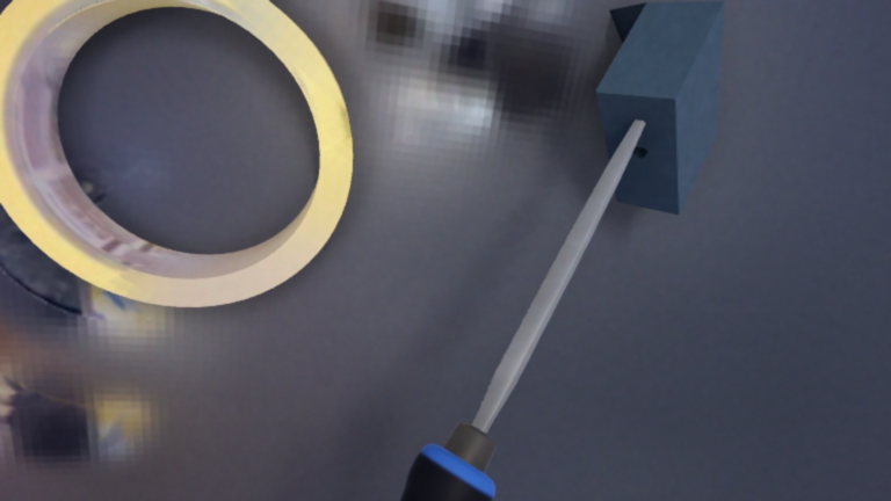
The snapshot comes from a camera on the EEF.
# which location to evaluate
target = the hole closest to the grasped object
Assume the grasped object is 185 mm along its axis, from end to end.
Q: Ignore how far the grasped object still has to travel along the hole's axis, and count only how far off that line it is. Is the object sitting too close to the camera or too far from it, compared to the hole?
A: Too close

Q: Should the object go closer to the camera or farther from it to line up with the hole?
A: Farther

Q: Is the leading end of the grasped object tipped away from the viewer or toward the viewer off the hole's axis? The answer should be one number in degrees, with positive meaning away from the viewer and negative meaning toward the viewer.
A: 0
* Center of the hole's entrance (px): (639, 152)
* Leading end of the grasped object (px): (639, 123)
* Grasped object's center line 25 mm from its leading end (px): (603, 192)
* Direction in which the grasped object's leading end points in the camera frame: [0.50, -0.80, 0.32]
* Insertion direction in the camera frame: [0.50, -0.80, 0.32]
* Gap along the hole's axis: 4.9 mm
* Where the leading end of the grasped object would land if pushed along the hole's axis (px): (645, 110)
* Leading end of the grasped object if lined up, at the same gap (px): (633, 164)
